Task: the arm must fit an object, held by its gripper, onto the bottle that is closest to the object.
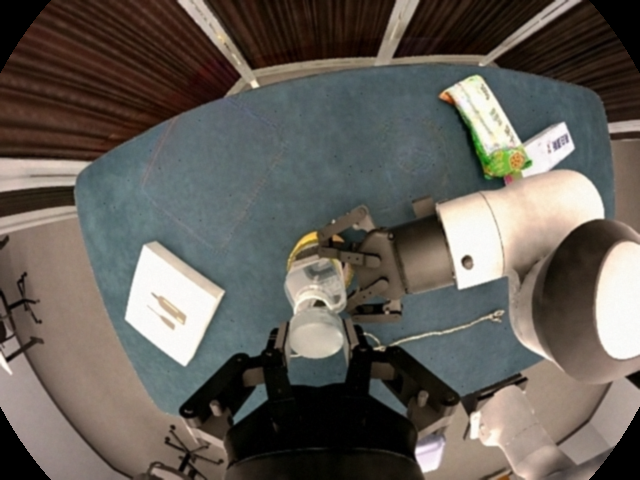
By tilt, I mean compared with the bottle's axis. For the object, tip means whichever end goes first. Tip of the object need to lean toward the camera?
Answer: No

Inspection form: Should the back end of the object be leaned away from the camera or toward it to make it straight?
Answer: The back end should be leaned 13.6° toward the camera.

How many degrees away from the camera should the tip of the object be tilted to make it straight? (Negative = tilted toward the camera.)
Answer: 13.6°

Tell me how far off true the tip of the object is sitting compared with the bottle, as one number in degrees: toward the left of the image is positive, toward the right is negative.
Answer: 6.5°

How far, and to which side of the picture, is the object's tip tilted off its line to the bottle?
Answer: 6.5° to the left

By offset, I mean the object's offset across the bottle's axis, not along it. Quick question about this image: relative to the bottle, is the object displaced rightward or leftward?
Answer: It's displaced rightward.

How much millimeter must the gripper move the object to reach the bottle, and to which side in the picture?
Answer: 4 mm to the left

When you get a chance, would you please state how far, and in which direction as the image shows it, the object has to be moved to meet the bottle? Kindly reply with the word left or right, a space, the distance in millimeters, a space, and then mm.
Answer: left 4 mm

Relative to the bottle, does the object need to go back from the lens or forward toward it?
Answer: Back from the lens, 6 mm.

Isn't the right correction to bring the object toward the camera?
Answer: No
